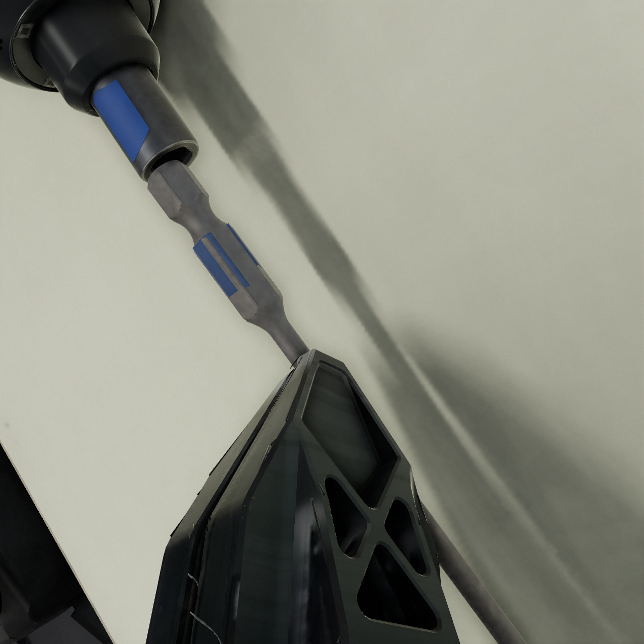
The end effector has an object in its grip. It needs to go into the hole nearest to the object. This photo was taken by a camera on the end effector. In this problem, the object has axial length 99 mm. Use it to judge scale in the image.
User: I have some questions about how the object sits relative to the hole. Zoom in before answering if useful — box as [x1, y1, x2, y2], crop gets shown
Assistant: [80, 40, 360, 320]
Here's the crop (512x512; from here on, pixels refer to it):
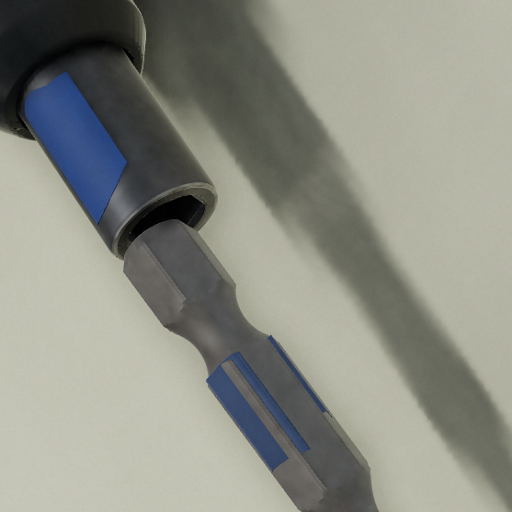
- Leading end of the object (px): [152, 240]
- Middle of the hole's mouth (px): [167, 224]
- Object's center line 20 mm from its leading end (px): [296, 435]
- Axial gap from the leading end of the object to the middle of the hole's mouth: 0.0011 m
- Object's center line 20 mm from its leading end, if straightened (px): [286, 439]
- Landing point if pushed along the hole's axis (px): [144, 229]
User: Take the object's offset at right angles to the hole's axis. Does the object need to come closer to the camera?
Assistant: No.
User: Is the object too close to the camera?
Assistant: Yes.
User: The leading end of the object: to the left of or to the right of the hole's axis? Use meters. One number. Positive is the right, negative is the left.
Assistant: -0.0018
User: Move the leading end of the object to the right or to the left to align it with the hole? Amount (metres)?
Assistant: Right, 0.0018 m
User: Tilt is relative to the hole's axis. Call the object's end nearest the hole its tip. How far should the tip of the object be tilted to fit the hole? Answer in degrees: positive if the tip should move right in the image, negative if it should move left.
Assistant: +2°
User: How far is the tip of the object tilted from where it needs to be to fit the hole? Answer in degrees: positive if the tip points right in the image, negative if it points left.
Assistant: -2°
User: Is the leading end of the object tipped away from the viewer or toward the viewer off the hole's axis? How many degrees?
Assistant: Toward, 3 degrees
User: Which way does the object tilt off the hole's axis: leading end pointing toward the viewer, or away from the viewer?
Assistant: Toward
